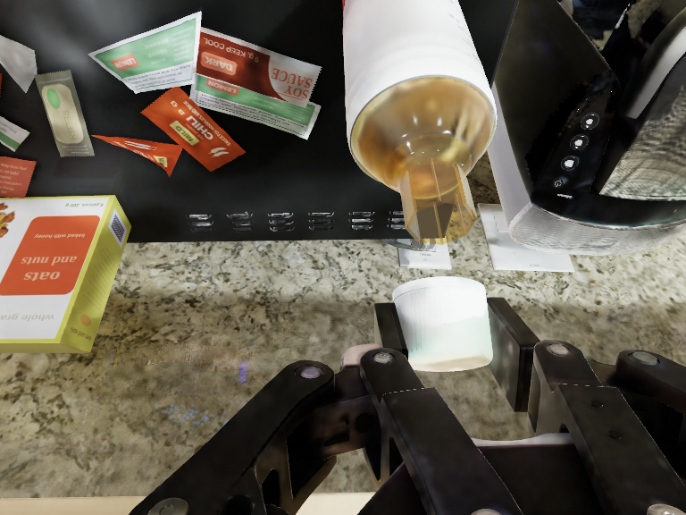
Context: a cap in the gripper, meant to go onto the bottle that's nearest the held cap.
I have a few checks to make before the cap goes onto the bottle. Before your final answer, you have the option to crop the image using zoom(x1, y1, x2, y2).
zoom(300, 160, 570, 430)
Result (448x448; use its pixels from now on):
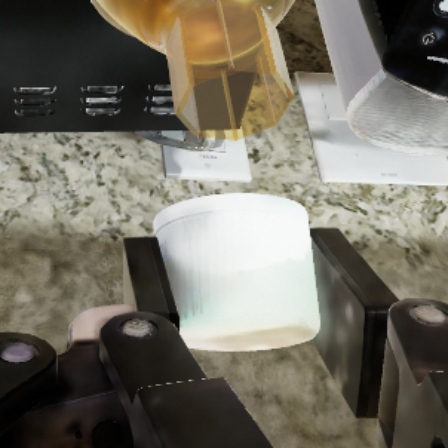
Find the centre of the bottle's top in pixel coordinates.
[233, 105]
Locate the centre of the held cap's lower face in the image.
[228, 219]
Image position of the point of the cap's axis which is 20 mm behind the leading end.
[234, 314]
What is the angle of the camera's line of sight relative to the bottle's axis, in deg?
51°
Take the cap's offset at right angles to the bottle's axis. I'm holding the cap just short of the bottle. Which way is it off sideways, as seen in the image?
Left.
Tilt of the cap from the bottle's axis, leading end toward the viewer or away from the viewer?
toward
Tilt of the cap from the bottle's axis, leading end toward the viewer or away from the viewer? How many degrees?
toward, 11°
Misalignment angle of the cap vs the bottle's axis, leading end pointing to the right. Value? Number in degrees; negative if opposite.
+6
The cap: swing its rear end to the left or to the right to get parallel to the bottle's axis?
right
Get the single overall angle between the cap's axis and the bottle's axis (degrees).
13°
